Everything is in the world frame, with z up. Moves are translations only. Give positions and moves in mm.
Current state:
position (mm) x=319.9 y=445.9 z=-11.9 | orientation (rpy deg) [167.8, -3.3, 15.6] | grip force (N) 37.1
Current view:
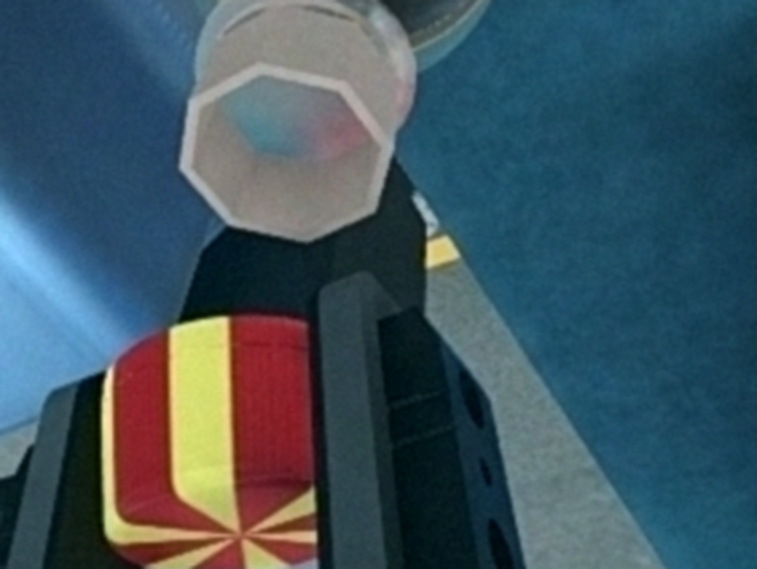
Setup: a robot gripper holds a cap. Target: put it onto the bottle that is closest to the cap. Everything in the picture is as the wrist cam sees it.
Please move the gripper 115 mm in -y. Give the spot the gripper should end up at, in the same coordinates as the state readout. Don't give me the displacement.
x=319.9 y=330.9 z=-11.9

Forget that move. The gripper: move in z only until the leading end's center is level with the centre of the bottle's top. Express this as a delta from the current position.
x=0.0 y=0.0 z=-10.9
